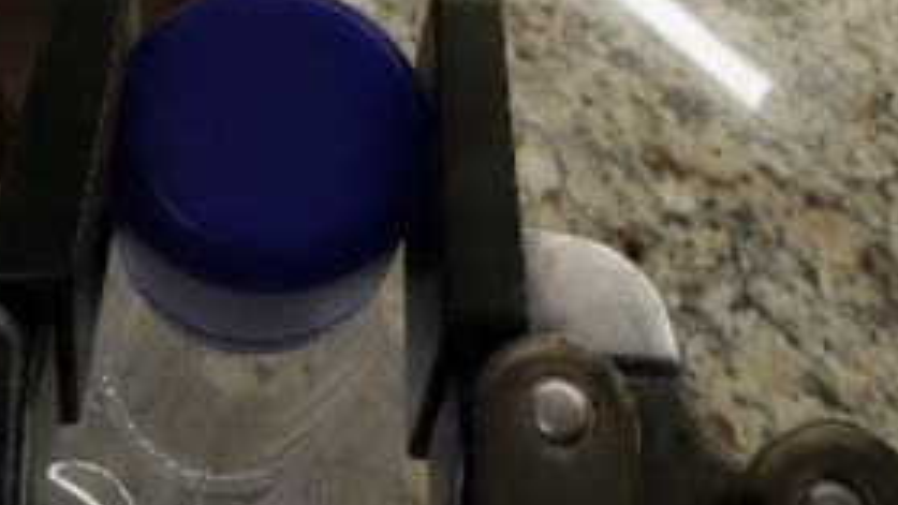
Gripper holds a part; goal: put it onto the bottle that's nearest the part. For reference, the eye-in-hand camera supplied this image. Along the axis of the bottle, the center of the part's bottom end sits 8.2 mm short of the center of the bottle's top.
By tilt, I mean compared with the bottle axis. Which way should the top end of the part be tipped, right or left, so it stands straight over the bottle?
It should be tipped right.
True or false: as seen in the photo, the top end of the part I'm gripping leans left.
True
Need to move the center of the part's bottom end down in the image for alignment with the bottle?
Yes
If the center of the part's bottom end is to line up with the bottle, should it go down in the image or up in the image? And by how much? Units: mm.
Down, 6.4 mm
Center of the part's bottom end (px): (258, 205)
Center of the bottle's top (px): (271, 295)
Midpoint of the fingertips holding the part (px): (275, 34)
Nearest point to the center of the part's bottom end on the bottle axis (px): (290, 271)
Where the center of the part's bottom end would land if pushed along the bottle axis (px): (240, 232)
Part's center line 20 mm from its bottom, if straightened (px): (309, 127)
